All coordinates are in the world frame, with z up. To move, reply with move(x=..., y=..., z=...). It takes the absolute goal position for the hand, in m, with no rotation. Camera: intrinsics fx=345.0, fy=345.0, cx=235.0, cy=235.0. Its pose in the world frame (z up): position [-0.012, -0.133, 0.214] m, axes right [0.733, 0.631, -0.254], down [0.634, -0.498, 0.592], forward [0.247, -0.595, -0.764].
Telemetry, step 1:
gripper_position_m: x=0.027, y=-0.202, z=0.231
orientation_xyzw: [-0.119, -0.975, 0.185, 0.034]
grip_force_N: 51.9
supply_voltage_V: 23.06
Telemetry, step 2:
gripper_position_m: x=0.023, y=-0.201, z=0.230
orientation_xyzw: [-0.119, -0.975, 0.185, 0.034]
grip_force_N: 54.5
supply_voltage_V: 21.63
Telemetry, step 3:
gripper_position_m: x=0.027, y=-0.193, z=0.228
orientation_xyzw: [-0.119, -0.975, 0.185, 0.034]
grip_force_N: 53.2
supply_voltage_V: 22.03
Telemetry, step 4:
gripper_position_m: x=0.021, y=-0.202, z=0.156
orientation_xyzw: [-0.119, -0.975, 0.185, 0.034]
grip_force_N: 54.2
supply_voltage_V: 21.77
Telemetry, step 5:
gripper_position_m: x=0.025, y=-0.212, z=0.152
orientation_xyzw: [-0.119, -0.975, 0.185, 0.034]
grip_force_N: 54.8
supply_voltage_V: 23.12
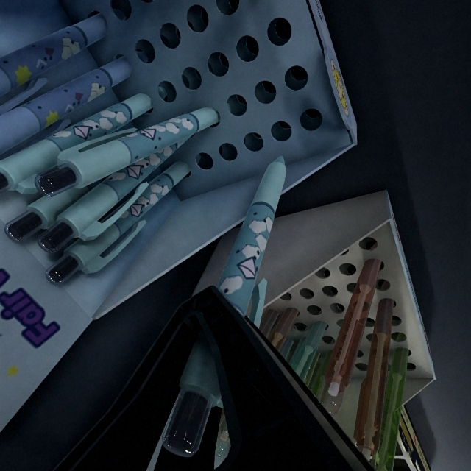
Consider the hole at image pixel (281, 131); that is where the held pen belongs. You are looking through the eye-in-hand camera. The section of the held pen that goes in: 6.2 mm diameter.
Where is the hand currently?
x=0.025, y=-0.212, z=0.152
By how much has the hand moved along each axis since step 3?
x=-0.002, y=-0.019, z=-0.076
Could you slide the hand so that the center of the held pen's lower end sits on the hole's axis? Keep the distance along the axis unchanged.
move(x=0.018, y=-0.209, z=0.152)
